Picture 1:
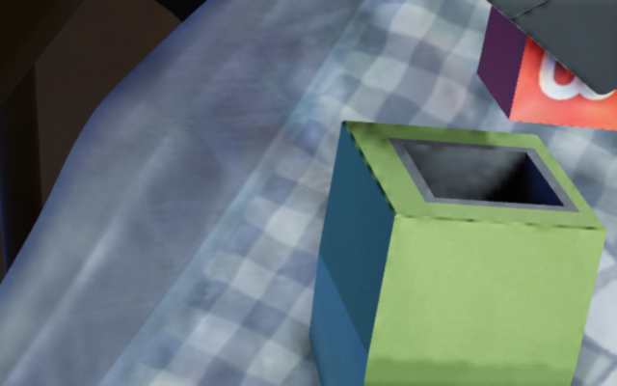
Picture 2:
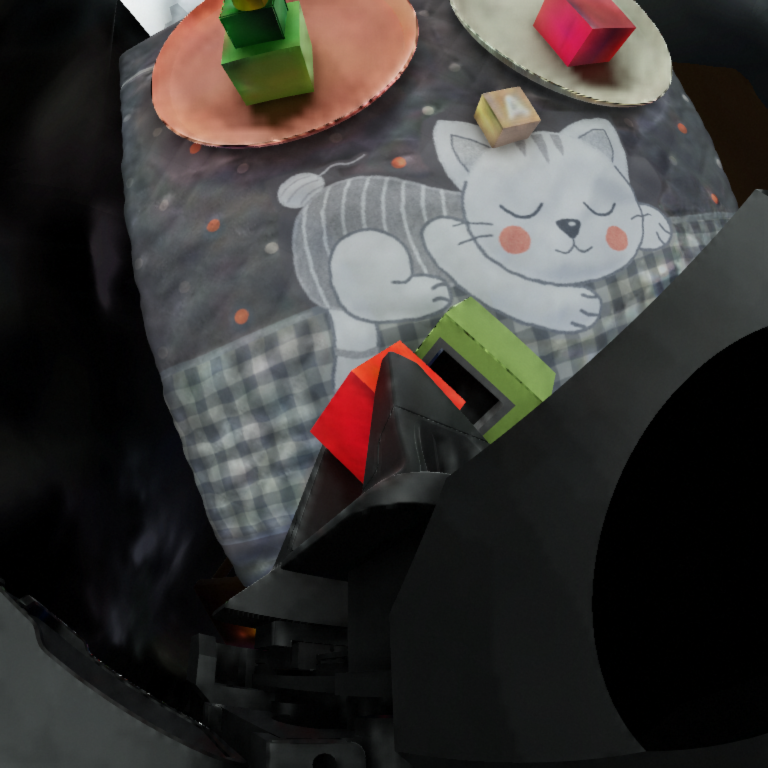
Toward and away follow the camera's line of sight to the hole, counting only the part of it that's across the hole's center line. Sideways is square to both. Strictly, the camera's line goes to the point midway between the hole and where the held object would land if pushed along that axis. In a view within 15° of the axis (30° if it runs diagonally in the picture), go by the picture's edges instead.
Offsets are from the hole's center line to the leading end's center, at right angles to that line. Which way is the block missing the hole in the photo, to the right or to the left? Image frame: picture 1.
It's missing it to the right.
